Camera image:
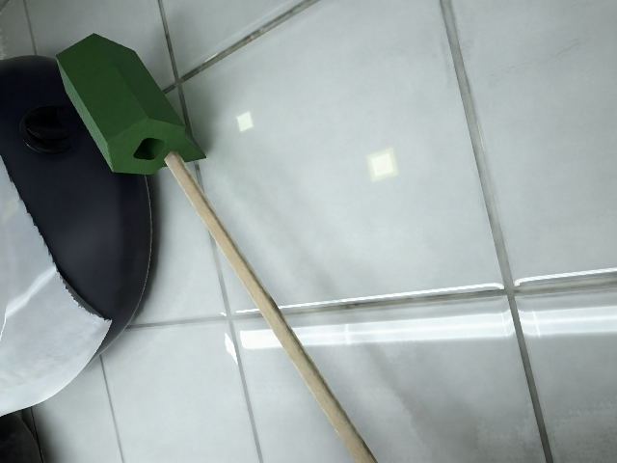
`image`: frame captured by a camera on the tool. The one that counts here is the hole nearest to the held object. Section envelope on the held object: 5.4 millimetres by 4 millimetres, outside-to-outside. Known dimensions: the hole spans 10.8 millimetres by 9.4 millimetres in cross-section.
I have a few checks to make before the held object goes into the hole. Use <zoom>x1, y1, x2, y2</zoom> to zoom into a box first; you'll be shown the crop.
<zoom>90, 120, 210, 240</zoom>
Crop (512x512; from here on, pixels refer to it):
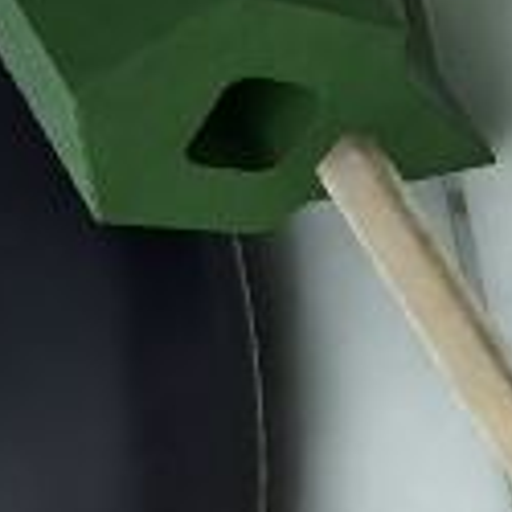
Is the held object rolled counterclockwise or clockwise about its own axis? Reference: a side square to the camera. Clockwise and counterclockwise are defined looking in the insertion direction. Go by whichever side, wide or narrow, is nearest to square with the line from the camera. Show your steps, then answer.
Across its leading end, its midline runs from (329, 176) to (364, 135)
Square to the camera, that would run from (319, 170) to (374, 142)
So it's rolled about 32° counterclockwise
Final answer: counterclockwise
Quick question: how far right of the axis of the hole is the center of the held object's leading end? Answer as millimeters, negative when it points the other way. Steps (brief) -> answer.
Leading end at (346, 156), hole at (255, 126)
Gap along the axis ≈ 4.4 mm
Pushed straight in, it lands at (323, 120)
Its miss has a component of 61.4 px right
Scale that way ≈ 11.66 px/mm
Offset = 61.4 / 11.66 = 5.3 mm
Final answer: 5.3
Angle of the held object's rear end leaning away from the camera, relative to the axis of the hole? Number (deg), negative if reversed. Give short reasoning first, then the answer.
If it were straight, the held object would be seen about 55° from end-on
It's seen about 55° from end-on
Its rear end leans 55 - 55 = 0°
Final answer: 0
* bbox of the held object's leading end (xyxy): [316, 133, 377, 178]
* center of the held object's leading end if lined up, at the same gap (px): (278, 163)
